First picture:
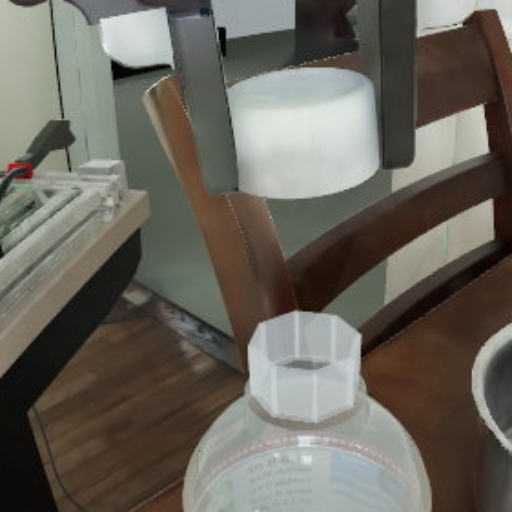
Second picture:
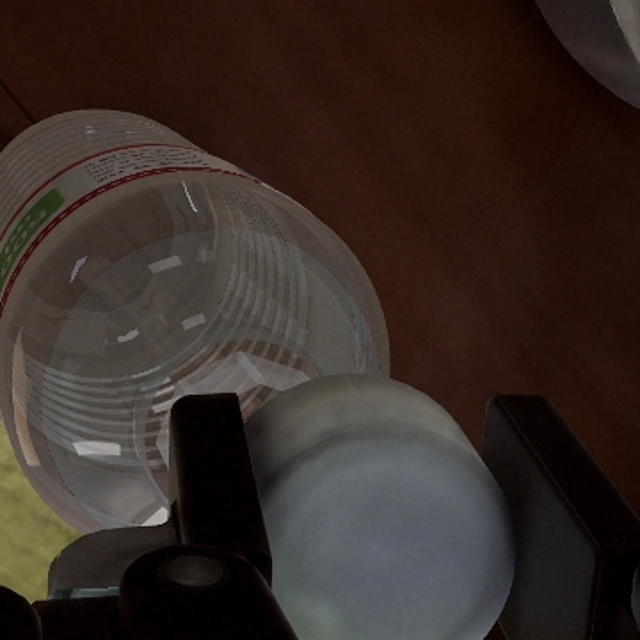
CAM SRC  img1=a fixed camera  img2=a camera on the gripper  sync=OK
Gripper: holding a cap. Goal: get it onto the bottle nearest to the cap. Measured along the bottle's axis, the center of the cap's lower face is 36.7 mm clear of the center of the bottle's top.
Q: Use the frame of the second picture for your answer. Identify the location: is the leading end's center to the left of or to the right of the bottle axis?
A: right

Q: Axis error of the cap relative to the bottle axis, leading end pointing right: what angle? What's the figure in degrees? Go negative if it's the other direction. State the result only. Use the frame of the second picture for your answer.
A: 6

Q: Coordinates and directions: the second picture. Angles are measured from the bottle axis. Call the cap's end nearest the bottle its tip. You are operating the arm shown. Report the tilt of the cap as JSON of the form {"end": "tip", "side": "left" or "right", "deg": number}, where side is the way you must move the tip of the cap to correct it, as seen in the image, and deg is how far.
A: {"end": "tip", "side": "left", "deg": 6}

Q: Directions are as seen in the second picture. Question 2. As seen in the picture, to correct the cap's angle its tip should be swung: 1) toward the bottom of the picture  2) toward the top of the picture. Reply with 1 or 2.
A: 1

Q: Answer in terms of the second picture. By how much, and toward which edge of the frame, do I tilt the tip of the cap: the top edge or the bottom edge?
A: 2° toward the bottom edge

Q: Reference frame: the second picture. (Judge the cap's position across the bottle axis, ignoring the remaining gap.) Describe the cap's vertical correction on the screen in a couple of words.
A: Move it down

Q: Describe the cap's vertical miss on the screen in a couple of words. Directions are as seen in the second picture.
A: Too far up
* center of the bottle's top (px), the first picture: [305, 340]
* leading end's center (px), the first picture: [304, 166]
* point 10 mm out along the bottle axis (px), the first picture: [305, 300]
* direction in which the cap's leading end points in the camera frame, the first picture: [0.08, 0.80, 0.59]
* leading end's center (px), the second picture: [346, 502]
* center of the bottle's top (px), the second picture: [263, 462]
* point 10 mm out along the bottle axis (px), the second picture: [281, 486]
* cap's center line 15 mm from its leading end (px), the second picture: [372, 557]
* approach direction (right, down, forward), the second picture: [-0.16, -0.18, 0.97]
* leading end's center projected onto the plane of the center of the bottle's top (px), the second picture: [269, 412]
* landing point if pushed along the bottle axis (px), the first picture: [304, 322]

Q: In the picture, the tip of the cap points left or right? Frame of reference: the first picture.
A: right

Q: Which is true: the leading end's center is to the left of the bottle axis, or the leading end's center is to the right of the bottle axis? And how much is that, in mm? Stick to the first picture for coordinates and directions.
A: left, 0.2 mm
